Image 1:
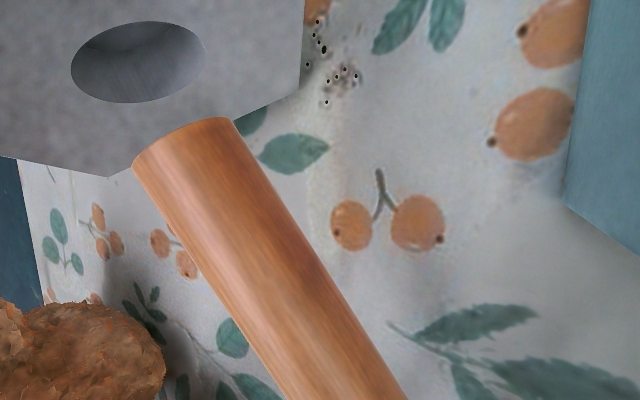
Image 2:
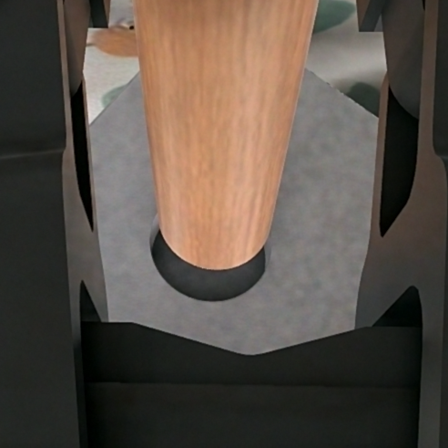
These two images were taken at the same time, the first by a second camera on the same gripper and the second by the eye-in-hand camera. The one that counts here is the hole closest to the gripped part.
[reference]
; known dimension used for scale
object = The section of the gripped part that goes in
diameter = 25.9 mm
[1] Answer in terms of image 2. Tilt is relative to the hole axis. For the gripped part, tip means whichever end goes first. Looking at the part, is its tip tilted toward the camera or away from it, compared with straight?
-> toward
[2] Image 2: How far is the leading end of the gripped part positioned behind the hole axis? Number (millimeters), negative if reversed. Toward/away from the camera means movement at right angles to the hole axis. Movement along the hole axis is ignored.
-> -0.2
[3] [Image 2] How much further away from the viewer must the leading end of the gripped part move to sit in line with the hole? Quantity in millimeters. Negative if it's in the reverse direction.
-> 0.2
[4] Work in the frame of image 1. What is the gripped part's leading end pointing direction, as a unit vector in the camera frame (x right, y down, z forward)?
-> [-0.52, -0.85, -0.09]
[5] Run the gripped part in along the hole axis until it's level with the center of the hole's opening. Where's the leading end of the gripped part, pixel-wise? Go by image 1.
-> (145, 68)
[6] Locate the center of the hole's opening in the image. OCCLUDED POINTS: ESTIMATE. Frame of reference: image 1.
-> (146, 68)
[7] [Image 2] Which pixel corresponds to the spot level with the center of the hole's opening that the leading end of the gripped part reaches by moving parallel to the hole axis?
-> (211, 241)
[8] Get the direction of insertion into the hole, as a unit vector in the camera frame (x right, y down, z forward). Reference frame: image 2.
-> [-0.02, 0.42, 0.91]
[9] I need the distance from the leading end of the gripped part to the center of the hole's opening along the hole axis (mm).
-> 21.1 mm
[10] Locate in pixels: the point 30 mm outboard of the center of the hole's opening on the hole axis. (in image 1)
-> (201, 176)
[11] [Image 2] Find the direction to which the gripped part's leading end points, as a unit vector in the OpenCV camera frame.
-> [0.00, 0.53, 0.85]
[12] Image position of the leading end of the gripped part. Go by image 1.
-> (184, 144)
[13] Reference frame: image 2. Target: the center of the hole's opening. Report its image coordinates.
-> (210, 240)
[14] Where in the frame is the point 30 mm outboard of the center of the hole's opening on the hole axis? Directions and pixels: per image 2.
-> (216, 203)
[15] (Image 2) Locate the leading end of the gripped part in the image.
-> (214, 216)
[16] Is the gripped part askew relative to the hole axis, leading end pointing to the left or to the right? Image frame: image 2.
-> Right
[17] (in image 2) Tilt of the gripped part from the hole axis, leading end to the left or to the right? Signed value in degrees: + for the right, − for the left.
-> 2
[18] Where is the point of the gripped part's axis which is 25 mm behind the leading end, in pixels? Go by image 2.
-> (217, 165)
